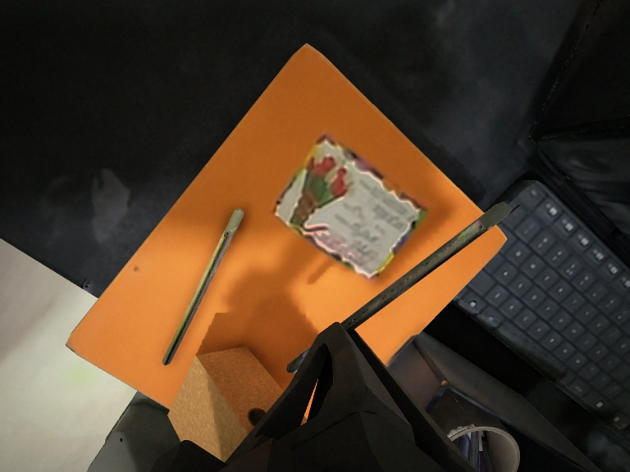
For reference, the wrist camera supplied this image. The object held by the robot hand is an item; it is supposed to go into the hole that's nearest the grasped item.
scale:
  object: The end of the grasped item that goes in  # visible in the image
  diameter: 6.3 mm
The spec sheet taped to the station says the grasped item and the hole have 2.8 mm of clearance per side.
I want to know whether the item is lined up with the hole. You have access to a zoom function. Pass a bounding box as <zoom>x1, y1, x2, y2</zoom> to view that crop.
<zoom>200, 310, 340, 450</zoom>
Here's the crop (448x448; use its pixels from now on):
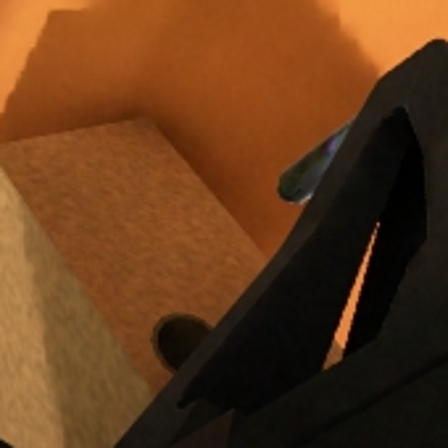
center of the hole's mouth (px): (190, 346)
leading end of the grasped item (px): (284, 192)
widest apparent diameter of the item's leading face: 33 px
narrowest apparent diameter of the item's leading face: 18 px
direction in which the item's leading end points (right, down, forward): [-0.72, 0.64, 0.27]
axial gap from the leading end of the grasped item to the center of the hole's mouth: 30.5 mm
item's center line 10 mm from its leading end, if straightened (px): (309, 144)
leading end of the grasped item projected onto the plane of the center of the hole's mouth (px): (208, 334)
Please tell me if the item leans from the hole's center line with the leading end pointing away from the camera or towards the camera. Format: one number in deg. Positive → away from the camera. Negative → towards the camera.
5
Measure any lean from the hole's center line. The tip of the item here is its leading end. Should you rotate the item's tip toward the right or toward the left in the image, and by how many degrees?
Toward the right, 21°
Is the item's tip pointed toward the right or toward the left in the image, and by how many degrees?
Toward the left, 21°
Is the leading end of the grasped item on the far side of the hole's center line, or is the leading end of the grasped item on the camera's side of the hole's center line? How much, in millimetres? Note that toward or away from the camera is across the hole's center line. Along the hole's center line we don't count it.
far side, 4.7 mm
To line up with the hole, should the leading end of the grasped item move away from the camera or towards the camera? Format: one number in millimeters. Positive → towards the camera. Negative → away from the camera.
4.7
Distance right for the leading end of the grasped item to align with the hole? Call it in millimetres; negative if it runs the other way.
-1.8
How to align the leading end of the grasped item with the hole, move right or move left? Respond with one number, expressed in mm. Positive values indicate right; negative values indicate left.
-1.8
